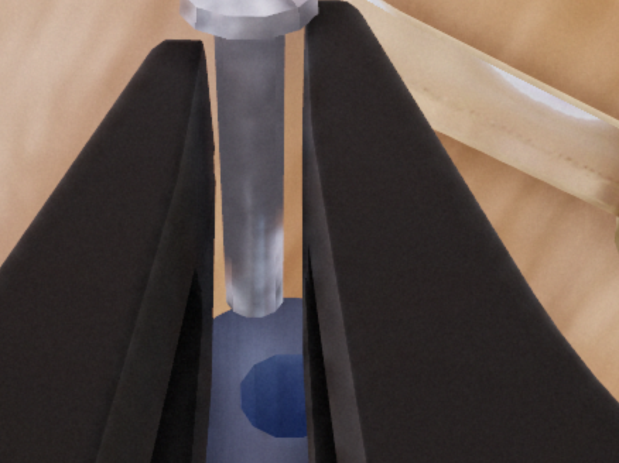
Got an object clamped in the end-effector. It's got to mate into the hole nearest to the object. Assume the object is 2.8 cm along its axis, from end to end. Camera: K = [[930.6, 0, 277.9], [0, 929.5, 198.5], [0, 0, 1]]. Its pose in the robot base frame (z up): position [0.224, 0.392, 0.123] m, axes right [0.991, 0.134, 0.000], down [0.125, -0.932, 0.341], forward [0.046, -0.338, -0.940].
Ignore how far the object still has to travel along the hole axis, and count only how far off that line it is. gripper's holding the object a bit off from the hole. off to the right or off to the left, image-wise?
to the left
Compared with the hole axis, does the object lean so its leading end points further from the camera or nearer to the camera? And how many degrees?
Nearer, 4.8°
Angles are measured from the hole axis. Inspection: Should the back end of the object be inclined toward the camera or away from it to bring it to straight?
The back end should be inclined 4.8° toward the camera.
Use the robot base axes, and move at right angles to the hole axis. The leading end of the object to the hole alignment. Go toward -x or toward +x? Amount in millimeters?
+x, 2.7 mm
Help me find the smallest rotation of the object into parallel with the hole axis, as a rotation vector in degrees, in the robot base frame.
[5, 0, 0]
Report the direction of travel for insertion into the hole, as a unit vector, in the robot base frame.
[0.13, -0.91, -0.40]
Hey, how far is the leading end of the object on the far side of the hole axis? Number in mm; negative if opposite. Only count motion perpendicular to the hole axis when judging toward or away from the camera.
+0.1
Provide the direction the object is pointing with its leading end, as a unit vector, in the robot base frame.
[0.12, -0.94, -0.32]
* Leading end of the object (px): [254, 296]
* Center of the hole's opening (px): [289, 394]
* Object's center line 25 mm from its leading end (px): [249, 8]
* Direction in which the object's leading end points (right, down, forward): [0.00, 0.78, 0.62]
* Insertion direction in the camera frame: [0.00, 0.73, 0.69]
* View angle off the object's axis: 45.5°
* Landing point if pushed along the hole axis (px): [257, 393]
